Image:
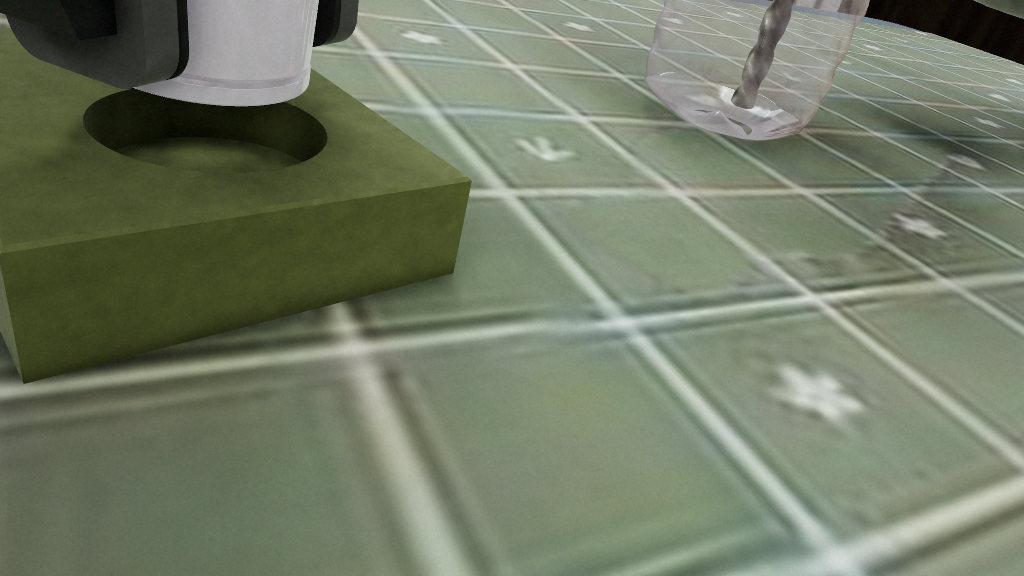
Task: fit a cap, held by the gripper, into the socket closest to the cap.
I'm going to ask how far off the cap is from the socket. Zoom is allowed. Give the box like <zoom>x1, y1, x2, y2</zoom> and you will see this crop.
<zoom>0, 0, 450, 450</zoom>
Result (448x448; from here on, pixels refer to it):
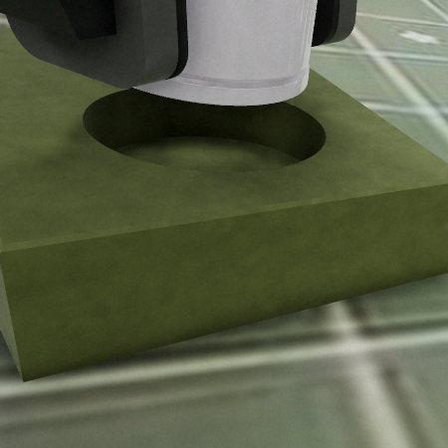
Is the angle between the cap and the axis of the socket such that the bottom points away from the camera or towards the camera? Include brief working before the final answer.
If it were straight, the cap would be seen about 72° from end-on
It's seen about 70° from end-on
Its back end leans 72 - 70 = 2° towards the camera, so its bottom points away from the camera
Final answer: Away
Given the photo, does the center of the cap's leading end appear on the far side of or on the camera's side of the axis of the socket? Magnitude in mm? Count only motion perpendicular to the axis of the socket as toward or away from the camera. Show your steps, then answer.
Bottom at [199, 62], socket at [211, 123]
Gap along the axis ≈ 9.8 mm
Pushed straight in, it lands at [200, 124]
Its miss has a component of 1.2 px towards the camera
Scale that way ≈ 2.41 px/mm
Offset = 1.2 / 2.41 = 0.5 mm
Final answer: 0.5 mm to the camera's side
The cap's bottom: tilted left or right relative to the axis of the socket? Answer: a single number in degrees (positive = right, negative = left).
-3
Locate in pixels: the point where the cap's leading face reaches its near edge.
[199, 103]
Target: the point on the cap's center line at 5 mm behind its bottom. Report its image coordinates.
[201, 29]
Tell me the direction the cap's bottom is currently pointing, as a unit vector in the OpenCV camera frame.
[-0.27, 0.81, 0.52]
